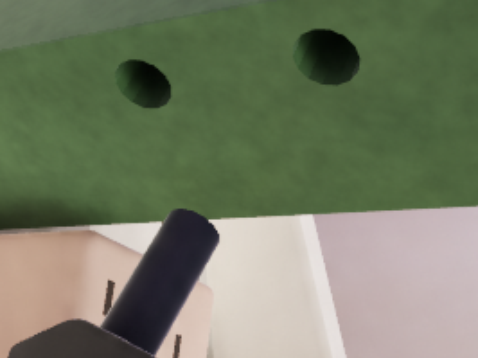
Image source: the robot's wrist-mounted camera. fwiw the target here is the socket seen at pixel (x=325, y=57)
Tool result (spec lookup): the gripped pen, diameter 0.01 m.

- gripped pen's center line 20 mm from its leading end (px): (139, 321)
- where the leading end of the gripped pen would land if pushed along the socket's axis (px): (243, 126)
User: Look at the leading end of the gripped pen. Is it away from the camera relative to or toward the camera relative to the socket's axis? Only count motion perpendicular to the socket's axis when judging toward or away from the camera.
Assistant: away
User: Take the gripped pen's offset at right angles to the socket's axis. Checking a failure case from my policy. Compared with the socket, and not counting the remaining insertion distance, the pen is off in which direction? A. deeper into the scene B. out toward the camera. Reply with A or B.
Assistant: A
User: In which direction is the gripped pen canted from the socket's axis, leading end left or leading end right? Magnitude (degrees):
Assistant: right, 4°
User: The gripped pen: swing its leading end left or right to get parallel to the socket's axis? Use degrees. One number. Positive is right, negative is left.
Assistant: -4
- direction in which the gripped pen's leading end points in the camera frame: [0.43, -0.75, 0.50]
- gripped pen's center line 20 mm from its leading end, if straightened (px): (148, 319)
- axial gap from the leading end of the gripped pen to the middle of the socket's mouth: 26.7 mm
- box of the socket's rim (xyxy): [292, 29, 360, 85]
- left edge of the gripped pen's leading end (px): (167, 214)
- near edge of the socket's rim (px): (338, 32)
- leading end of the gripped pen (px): (193, 228)
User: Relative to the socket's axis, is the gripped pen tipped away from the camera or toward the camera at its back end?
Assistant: away
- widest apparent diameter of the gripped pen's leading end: 58 px
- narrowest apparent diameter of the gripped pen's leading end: 30 px
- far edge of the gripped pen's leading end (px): (187, 242)
